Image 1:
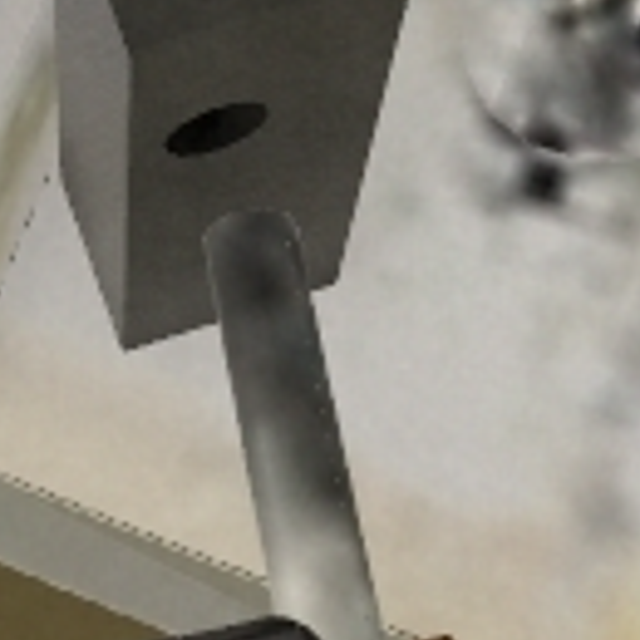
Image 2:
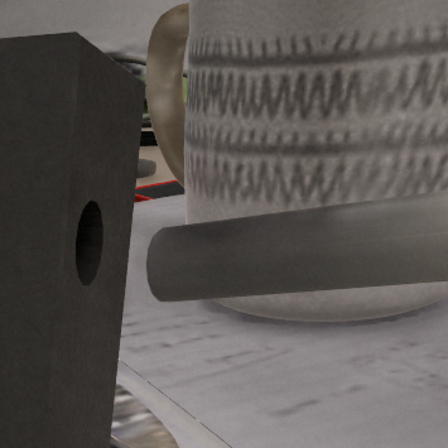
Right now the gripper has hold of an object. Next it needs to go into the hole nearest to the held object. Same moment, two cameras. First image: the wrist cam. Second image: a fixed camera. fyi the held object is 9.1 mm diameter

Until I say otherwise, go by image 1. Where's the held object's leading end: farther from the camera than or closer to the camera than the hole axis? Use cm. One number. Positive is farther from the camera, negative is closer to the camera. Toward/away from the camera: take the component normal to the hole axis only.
0.24
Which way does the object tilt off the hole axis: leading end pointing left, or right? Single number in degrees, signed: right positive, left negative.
9
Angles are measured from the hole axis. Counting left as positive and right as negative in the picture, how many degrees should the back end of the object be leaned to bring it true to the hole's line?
-9°
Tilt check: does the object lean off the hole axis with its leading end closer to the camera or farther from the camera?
farther
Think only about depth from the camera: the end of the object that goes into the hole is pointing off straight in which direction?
Away from the camera
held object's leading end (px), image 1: (249, 227)
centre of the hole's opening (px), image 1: (216, 129)
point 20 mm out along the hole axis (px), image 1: (289, 317)
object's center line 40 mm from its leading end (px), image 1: (329, 622)
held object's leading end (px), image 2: (159, 266)
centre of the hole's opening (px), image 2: (89, 243)
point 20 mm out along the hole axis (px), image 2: (247, 247)
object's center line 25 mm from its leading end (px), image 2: (372, 244)
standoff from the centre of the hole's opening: 0.95 cm
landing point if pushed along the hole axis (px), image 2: (87, 263)
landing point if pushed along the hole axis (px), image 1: (215, 139)
